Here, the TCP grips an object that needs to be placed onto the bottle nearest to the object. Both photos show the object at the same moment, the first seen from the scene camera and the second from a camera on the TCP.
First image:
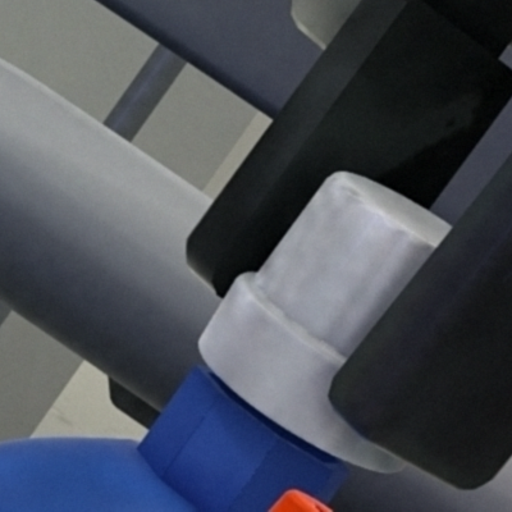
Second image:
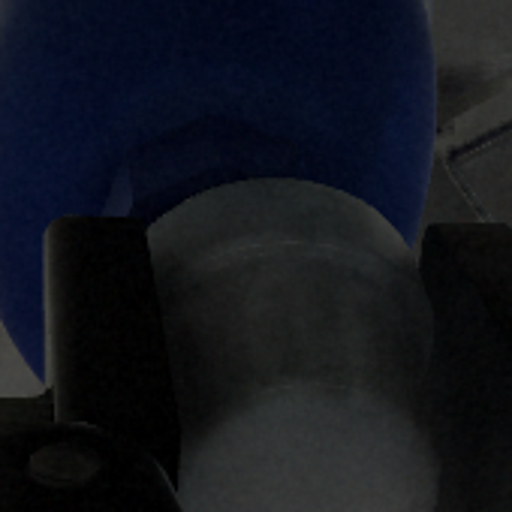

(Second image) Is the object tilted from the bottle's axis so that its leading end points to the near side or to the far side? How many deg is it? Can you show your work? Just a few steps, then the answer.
If it were straight, the object would be seen about 26° from end-on
It's seen about 34° from end-on
Its tail end leans 34 - 26 = 8° to the far side, so its leading end points to the near side
Answer: 8° to the near side
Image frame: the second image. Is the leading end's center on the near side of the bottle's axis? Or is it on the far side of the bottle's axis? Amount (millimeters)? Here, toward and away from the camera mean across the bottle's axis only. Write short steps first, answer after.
The second image: leading end at (264, 308), bottle at (223, 276)
The first image: leading end at (298, 406), bottle at (273, 416)
Let g be the gap along the axis, d the offset away from the second image's camera, and s the offset to the right in the second image
s ≈ 2.7 mm
In the second image it looks 3.1 mm out along the axis: 0.42 g + 0.91 d - 0.02 s = 3.1
In the first image it looks 2.4 mm out along the axis: 0.99 g - 0.11 d - 0.06 s = 2.4
Solving: g = 2.8 mm, d = 2.2 mm
Answer: 2.2 mm to the far side
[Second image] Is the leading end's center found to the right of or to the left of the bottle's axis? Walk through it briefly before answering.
Leading end at (264, 308), bottle at (223, 276)
Gap along the axis ≈ 2.9 mm
Pushed straight on, it lands at (261, 293)
Its miss has a component of 33.6 px right
Scale that way ≈ 12.51 px/mm
Offset = 33.6 / 12.51 = 2.7 mm
Answer: Right
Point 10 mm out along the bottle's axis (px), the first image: (327, 340)
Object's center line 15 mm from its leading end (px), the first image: (372, 286)
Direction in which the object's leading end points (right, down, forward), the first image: [-0.48, 0.86, 0.19]
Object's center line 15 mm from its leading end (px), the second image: (290, 420)
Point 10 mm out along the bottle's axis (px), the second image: (234, 330)
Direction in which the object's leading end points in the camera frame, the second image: [0.04, -0.45, 0.89]
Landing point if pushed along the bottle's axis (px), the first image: (282, 428)
